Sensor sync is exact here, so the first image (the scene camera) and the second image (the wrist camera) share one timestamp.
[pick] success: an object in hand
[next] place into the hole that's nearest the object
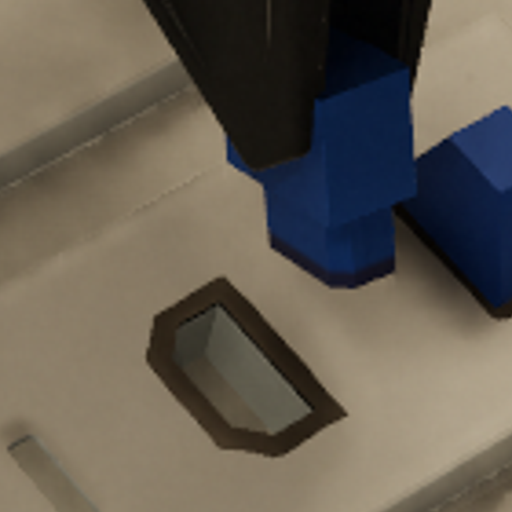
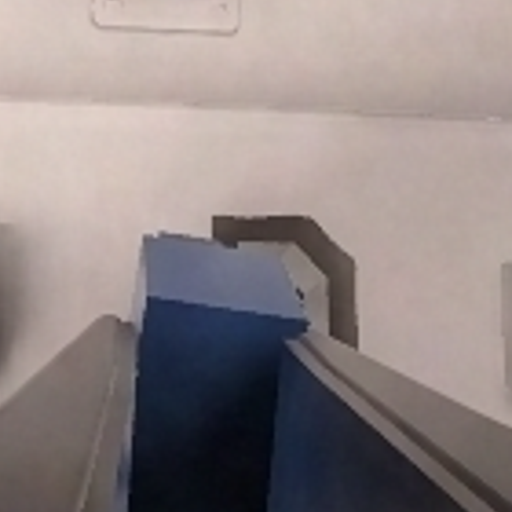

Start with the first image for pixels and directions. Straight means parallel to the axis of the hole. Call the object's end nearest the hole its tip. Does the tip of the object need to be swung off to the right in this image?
No.

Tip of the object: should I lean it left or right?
Left.

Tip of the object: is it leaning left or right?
Right.

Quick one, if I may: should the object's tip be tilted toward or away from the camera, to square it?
Away

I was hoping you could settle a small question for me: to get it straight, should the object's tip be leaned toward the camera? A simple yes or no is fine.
No

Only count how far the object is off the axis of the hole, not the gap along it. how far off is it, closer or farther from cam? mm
farther, 11 mm

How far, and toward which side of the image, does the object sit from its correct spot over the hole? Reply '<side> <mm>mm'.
right 6mm
